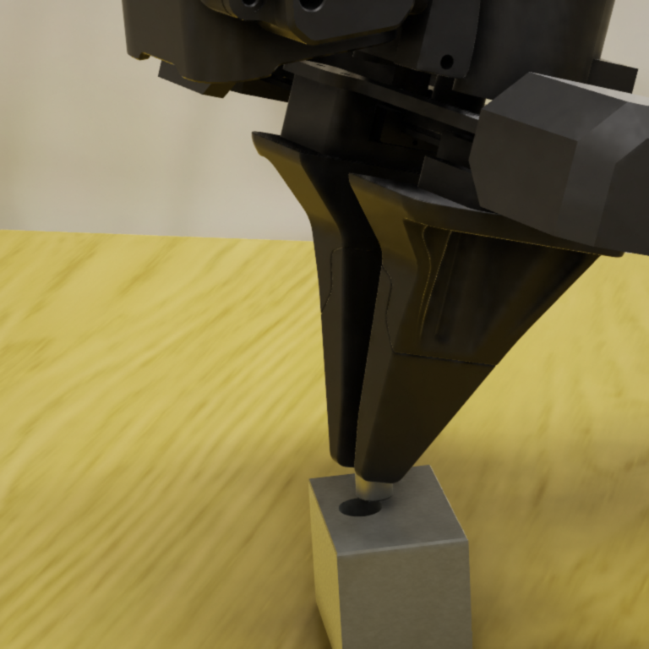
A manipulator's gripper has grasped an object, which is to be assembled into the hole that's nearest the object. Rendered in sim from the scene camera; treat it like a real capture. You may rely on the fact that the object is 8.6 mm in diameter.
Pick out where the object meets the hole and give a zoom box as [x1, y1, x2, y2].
[310, 410, 450, 550]
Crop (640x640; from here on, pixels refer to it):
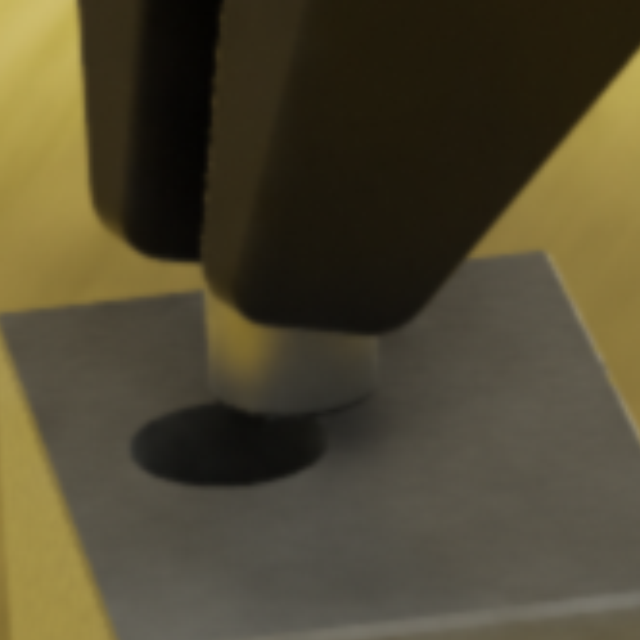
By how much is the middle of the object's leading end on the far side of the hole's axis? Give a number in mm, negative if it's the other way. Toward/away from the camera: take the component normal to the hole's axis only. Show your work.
Lower end at x=294, y=388, hole at x=229, y=444
Gap along the axis ≈ 1.1 mm
Pushed straight in, it lands at x=295, y=407
Its miss has a component of 33.1 px further from the camera
Scale that way ≈ 8.26 px/mm
Offset = 33.1 / 8.26 = 4.0 mm
Final answer: +4.0
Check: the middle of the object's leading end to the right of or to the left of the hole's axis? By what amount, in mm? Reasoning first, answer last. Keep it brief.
Lower end at x=294, y=388, hole at x=229, y=444
Gap along the axis ≈ 1.1 mm
Pushed straight in, it lands at x=295, y=407
Its miss has a component of 68.0 px to the right
Scale that way ≈ 19.66 px/mm
Offset = 68.0 / 19.66 = 3.5 mm
Final answer: right, 3.5 mm
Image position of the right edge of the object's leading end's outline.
x=378, y=383
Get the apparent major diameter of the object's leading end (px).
168 px
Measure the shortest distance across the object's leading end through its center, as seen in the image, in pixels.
66 px
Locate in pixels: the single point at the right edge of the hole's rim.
x=330, y=438
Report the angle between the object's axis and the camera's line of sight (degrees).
67 deg
